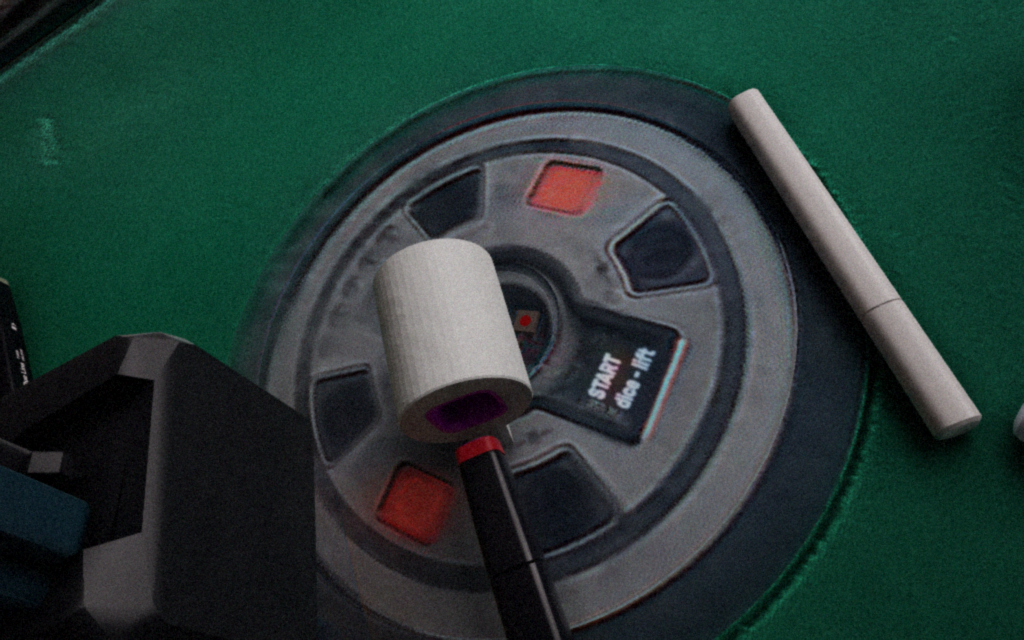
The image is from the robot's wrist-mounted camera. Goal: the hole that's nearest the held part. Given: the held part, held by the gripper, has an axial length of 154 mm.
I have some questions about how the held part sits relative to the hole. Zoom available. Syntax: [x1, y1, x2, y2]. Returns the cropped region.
[300, 310, 580, 590]
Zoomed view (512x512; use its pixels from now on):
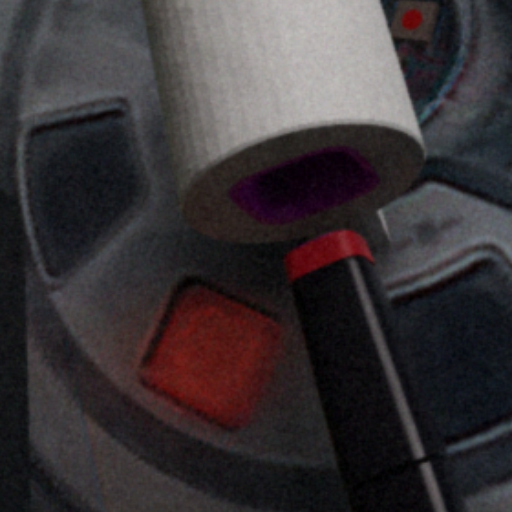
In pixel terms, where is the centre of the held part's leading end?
x=323, y=246
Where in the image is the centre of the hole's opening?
x=305, y=187
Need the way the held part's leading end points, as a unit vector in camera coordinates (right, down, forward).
[-0.32, -0.83, 0.45]
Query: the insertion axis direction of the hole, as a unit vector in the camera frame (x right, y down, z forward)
[-0.25, -0.82, 0.52]
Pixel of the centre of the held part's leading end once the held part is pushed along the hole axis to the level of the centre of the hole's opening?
x=314, y=208
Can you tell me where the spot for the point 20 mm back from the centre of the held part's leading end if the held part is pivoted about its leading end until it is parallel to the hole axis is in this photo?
x=353, y=366
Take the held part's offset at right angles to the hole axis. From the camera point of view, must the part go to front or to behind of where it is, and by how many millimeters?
To front, 8.5 mm
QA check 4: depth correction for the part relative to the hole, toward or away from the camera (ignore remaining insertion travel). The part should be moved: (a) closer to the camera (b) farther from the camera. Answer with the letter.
a
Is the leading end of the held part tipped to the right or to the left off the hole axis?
Left
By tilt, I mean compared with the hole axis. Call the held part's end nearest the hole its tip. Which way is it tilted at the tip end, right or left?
left
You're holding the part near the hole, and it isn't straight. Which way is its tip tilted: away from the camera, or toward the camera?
toward
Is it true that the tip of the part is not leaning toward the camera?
No
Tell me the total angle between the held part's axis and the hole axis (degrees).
6°
